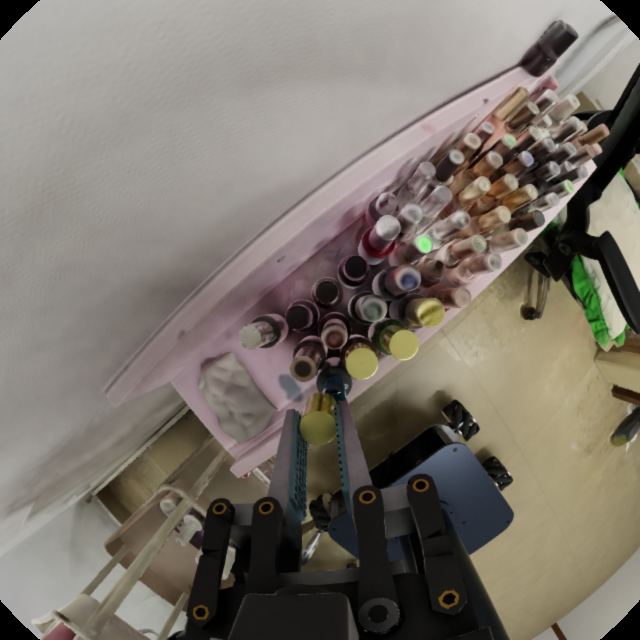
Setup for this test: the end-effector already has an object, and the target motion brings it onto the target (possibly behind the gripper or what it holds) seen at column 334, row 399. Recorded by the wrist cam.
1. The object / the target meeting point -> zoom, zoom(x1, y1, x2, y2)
zoom(260, 350, 360, 450)
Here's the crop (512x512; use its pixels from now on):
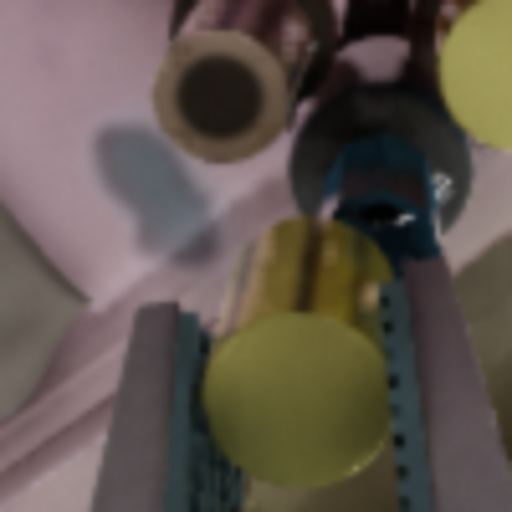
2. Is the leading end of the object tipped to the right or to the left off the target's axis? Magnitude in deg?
1° left
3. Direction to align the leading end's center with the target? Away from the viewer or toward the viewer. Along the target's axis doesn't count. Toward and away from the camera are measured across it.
Toward
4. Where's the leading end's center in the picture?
[311, 294]
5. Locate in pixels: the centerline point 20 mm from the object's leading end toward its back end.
[305, 351]
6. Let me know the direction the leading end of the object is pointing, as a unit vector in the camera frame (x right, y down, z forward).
[0.04, -0.03, 1.00]
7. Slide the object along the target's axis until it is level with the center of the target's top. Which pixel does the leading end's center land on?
[313, 281]
